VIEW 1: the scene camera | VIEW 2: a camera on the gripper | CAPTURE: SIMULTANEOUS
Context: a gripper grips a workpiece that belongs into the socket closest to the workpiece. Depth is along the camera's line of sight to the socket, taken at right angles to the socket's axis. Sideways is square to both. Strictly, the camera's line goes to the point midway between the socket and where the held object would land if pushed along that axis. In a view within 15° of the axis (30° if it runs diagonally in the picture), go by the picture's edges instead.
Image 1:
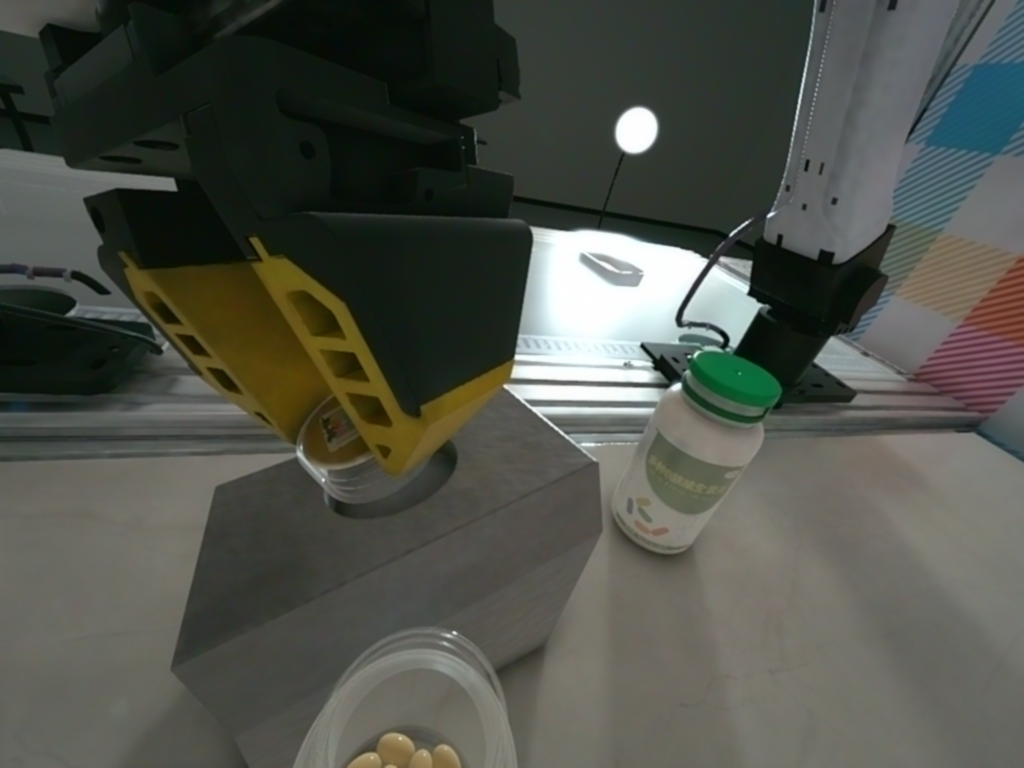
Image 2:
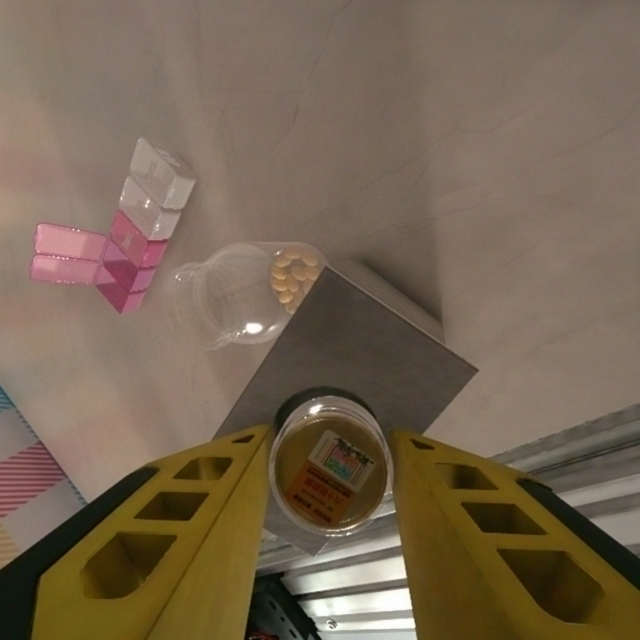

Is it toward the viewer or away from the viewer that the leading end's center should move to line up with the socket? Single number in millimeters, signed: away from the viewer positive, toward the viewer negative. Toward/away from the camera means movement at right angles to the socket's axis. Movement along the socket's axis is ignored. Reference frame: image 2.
-0.2
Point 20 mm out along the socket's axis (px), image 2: [323, 477]
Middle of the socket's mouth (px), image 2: [325, 436]
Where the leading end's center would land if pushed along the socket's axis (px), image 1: [387, 466]
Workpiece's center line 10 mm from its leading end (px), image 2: [330, 463]
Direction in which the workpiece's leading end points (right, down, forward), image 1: [0.25, 0.71, 0.65]
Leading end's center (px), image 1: [381, 448]
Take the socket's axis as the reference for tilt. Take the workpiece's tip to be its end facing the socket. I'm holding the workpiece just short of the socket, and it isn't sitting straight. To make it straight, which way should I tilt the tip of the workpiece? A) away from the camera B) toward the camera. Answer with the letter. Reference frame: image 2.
B
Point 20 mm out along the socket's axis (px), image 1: [374, 416]
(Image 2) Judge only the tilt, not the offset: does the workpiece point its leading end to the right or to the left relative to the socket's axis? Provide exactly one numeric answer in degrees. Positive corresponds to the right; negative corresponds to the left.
1
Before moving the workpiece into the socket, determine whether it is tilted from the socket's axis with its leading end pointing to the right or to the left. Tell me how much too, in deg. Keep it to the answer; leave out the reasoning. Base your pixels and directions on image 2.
1° right
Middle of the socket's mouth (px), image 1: [392, 468]
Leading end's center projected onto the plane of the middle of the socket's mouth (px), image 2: [331, 437]
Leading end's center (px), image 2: [331, 450]
